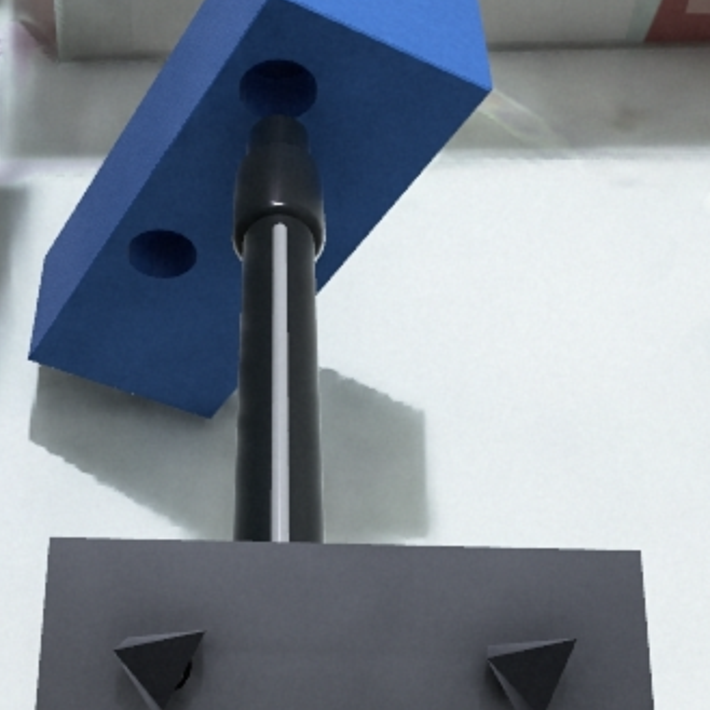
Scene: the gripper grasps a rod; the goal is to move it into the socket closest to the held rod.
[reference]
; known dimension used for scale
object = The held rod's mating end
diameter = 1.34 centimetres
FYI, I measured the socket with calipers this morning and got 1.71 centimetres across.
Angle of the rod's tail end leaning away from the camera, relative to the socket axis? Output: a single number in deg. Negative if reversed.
-12

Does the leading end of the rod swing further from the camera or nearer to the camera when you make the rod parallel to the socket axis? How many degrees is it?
nearer, 12 degrees

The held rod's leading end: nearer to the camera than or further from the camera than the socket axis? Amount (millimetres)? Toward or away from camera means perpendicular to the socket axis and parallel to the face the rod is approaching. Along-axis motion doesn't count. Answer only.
further, 6.4 mm

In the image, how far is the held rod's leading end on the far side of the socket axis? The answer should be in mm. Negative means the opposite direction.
6.4

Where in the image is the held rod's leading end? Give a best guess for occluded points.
[278, 139]

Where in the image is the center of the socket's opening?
[278, 90]

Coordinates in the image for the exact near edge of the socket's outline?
[278, 59]

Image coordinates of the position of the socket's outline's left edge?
[238, 90]

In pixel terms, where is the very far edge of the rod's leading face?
[278, 166]

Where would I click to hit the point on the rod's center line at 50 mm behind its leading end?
[278, 274]

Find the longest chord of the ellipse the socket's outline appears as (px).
79 px

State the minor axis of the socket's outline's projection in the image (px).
61 px

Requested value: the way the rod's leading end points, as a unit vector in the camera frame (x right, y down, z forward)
[0.00, -0.56, 0.83]

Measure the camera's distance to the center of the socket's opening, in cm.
30.1 cm

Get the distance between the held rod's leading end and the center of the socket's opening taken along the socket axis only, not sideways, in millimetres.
8.5 mm

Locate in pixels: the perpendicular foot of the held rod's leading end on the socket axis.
[278, 116]

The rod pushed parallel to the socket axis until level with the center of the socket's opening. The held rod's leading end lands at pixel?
[278, 113]

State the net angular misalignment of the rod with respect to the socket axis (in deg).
12 degrees
